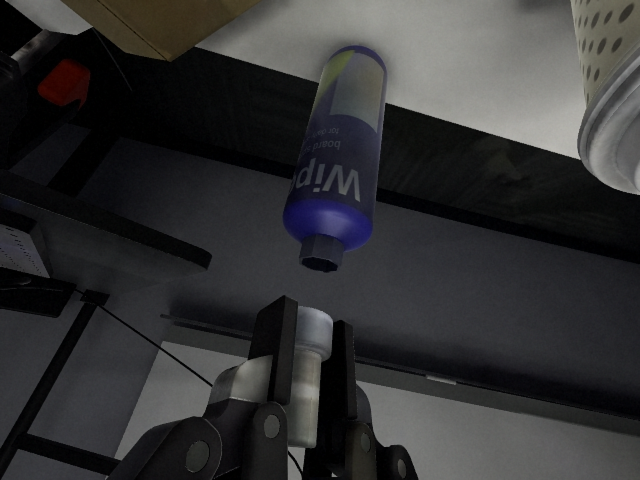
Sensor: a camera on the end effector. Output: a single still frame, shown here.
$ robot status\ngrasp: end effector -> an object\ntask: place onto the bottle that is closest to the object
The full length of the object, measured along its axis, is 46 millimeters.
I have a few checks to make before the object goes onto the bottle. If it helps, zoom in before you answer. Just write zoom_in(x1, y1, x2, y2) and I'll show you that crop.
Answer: zoom_in(170, 170, 430, 430)
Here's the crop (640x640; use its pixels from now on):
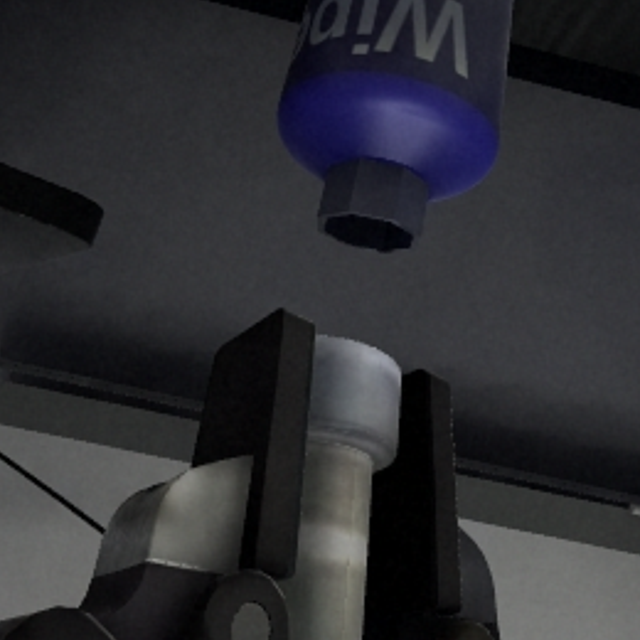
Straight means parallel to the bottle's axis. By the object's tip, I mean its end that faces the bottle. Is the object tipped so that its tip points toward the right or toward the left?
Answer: Its tip points toward the left.
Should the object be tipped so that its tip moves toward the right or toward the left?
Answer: Its tip should move toward the right.
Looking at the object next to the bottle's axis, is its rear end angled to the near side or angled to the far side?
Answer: near side
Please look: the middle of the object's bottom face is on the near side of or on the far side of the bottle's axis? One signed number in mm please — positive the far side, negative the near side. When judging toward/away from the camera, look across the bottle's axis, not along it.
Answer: -2.2
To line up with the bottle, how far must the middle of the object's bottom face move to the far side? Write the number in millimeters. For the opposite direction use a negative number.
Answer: 2.2
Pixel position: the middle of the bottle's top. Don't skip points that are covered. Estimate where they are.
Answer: [367, 233]
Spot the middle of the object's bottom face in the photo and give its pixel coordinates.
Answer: [325, 369]
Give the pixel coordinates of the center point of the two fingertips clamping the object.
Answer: [332, 363]
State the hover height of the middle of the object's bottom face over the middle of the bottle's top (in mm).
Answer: 29.1 mm
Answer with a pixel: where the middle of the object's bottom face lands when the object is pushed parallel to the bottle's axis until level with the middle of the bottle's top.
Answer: [354, 227]
